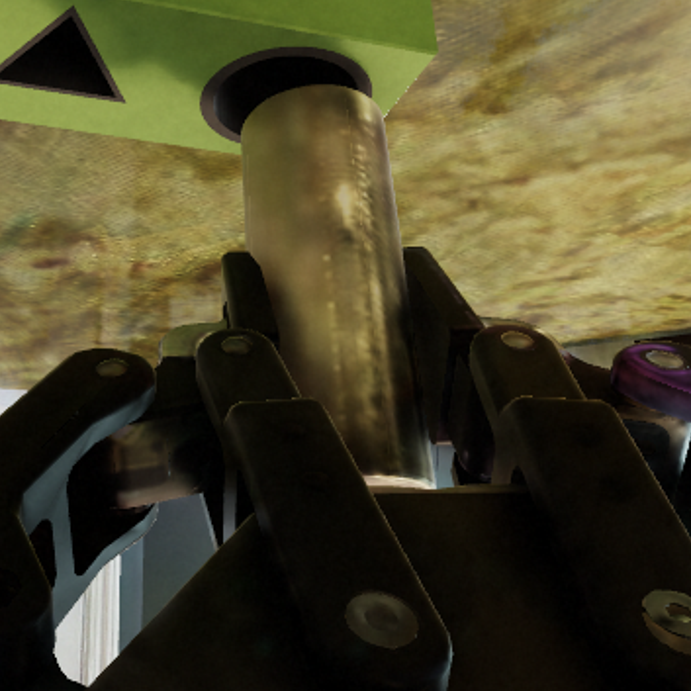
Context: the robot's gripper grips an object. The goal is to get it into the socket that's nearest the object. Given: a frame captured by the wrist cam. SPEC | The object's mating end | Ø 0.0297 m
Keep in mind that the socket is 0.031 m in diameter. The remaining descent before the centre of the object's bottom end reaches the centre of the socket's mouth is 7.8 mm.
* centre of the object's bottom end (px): [311, 129]
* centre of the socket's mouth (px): [284, 102]
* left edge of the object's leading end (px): [240, 137]
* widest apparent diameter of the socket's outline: 145 px
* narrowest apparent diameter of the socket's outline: 85 px
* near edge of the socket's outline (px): [281, 56]
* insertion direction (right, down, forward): [0.02, -0.91, 0.41]
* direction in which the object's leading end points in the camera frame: [0.01, -0.88, 0.47]
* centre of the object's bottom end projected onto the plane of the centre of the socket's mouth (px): [309, 99]
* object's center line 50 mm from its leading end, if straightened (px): [326, 352]
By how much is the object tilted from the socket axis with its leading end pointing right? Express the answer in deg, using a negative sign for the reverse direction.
-1
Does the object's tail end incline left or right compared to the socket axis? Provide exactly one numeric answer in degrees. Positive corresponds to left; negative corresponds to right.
-1
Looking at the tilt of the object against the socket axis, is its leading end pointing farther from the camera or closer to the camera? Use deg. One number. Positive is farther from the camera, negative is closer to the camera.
4
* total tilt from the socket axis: 4°
